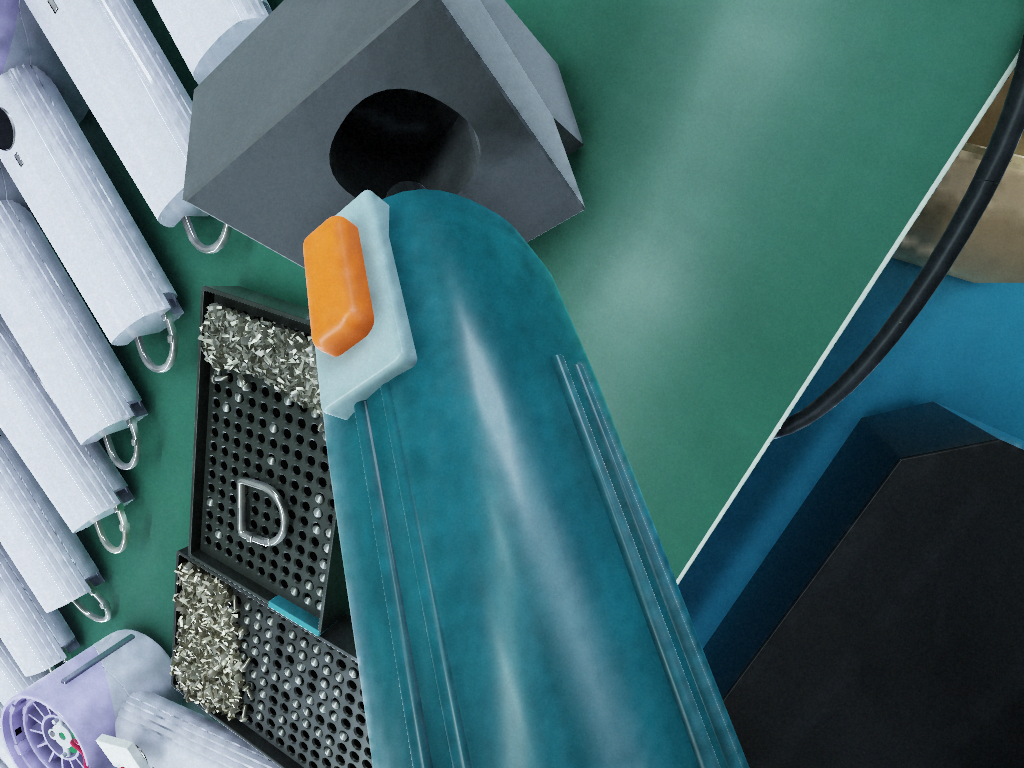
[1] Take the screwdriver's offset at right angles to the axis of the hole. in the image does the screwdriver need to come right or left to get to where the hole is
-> right
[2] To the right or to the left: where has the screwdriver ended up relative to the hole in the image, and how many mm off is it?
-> To the left, 1.1 mm
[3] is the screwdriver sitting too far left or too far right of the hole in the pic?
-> too far left
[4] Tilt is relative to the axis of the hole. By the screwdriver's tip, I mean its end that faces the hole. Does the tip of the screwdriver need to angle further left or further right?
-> Further right
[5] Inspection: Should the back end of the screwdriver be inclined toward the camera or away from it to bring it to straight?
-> The back end should be inclined 6° away from the camera.
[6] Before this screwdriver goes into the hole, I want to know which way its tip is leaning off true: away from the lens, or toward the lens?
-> Away from the lens
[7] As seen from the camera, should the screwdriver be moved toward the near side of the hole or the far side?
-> near
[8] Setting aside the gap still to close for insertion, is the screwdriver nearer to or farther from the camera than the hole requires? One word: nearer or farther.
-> farther
